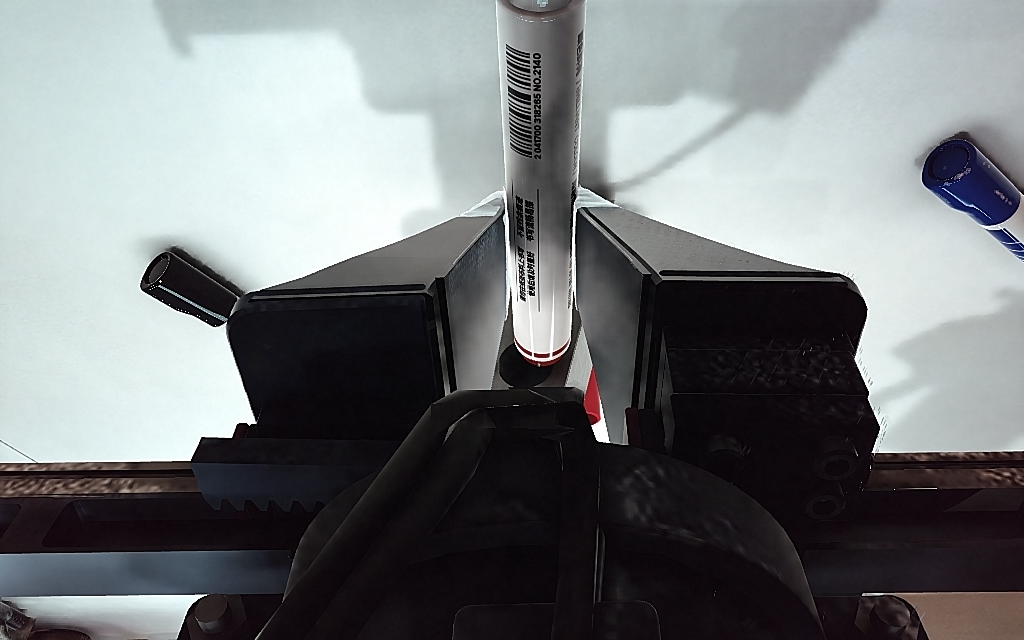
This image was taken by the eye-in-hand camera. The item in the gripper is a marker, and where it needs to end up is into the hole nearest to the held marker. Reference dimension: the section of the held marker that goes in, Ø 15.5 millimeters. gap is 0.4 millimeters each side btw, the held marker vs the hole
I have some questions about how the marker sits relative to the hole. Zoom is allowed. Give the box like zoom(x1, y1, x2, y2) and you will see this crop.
zoom(450, 250, 640, 440)
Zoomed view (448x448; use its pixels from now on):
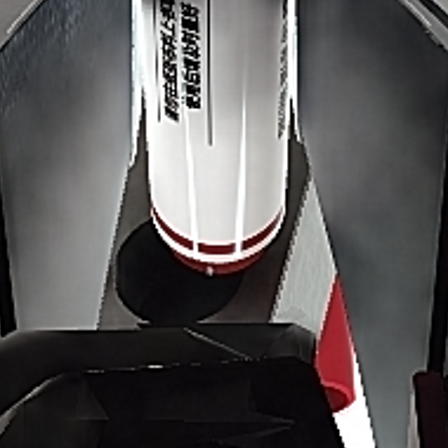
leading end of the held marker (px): (217, 233)
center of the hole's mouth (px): (179, 267)
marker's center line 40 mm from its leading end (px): (216, 30)
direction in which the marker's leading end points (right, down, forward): [0.03, 0.54, 0.84]
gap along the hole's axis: 4.1 mm
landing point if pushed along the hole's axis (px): (222, 250)

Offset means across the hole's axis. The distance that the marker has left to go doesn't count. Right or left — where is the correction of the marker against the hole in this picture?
Left

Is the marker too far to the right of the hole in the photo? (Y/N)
Y

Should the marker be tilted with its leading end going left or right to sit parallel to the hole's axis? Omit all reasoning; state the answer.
right

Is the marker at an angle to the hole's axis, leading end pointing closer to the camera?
no

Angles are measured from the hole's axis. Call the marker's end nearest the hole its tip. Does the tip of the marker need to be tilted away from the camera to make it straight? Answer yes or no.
no
